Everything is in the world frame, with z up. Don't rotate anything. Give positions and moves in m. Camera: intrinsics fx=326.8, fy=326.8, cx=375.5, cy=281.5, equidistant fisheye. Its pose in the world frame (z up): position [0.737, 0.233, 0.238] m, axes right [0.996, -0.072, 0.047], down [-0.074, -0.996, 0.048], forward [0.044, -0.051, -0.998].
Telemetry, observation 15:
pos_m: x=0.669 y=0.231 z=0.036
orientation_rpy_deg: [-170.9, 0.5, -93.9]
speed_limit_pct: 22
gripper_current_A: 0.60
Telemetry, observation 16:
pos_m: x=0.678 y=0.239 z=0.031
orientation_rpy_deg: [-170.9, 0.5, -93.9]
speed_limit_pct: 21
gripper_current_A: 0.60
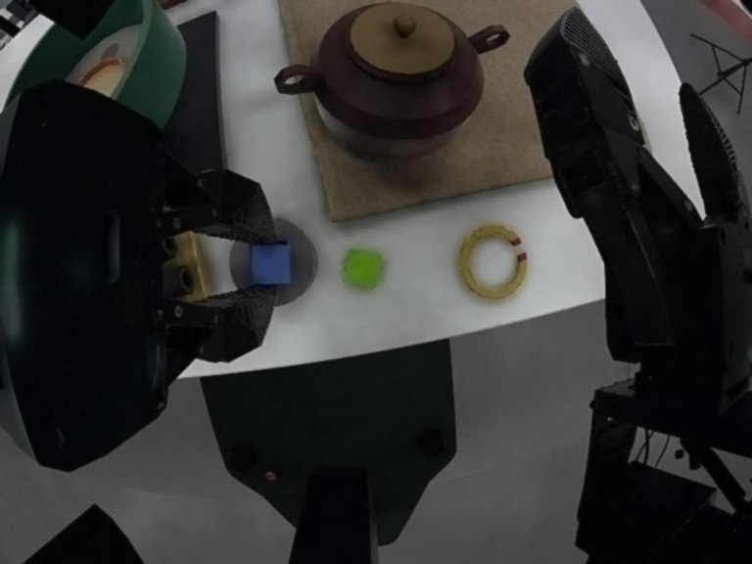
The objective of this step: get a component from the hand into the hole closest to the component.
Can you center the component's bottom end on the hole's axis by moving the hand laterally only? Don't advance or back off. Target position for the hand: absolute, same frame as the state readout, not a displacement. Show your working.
Now at x=0.678 y=0.239 z=0.031
Move by x=-0.003 y=0.002 z=0.000
x: 0.678 - 0.003 = 0.675
y: 0.239 + 0.002 = 0.241
z: 0.031 + 0.000 = 0.031
Answer: x=0.675 y=0.241 z=0.031
